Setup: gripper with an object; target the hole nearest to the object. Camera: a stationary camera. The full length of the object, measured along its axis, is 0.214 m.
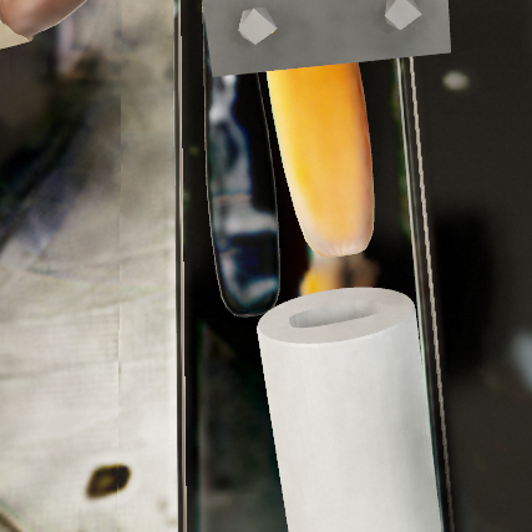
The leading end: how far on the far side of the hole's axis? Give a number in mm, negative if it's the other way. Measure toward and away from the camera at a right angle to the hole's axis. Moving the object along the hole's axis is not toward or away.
1
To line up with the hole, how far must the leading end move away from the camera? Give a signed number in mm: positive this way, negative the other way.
-1
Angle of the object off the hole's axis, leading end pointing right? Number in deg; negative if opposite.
2
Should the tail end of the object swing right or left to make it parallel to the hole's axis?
right
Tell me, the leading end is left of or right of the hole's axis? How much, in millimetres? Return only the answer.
right, 3 mm
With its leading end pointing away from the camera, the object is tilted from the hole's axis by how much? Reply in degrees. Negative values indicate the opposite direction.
-13
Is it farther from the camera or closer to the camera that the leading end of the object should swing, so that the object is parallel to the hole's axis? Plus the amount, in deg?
farther, 13°
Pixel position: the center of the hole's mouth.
(335, 313)
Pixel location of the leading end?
(343, 255)
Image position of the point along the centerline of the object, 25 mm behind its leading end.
(320, 123)
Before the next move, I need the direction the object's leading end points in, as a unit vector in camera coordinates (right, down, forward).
[0.17, 0.99, 0.01]
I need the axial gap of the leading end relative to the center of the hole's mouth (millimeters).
11 mm
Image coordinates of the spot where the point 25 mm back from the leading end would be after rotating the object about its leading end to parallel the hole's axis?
(325, 123)
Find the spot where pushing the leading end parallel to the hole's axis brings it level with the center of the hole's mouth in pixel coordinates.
(350, 310)
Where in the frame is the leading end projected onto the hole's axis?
(328, 258)
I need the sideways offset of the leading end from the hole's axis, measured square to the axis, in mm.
3 mm
